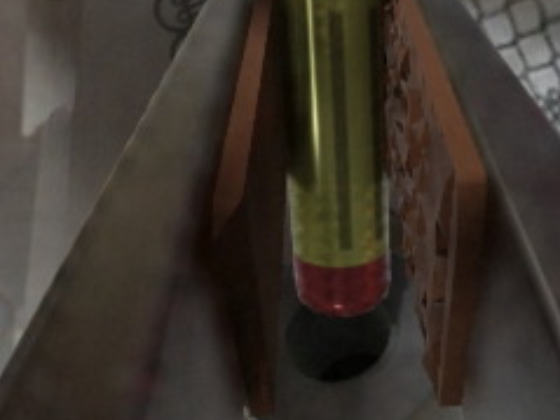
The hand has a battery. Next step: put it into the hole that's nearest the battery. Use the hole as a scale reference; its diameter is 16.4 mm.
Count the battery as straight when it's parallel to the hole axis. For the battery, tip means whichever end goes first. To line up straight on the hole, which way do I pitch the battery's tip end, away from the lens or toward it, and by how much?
Away from the lens, 19°
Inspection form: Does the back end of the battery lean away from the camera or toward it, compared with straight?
The back end leans 19° away from the camera.
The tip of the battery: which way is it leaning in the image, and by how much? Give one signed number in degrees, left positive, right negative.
13°
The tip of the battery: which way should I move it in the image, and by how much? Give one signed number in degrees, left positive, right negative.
-13°
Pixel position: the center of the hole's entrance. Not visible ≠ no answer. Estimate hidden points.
(337, 331)
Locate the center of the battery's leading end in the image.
(343, 302)
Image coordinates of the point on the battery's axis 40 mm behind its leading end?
(330, 28)
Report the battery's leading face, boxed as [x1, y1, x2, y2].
[303, 281, 384, 325]
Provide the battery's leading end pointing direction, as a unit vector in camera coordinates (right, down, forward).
[0.04, 0.97, 0.25]
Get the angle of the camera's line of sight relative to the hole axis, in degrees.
37°
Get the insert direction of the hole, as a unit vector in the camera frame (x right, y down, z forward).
[0.19, 0.80, 0.57]
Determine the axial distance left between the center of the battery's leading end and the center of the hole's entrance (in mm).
7 mm
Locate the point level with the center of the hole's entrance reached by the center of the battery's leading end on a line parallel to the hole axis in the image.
(351, 329)
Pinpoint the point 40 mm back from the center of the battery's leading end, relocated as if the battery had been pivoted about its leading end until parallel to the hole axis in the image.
(275, 74)
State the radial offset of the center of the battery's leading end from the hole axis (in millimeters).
2 mm
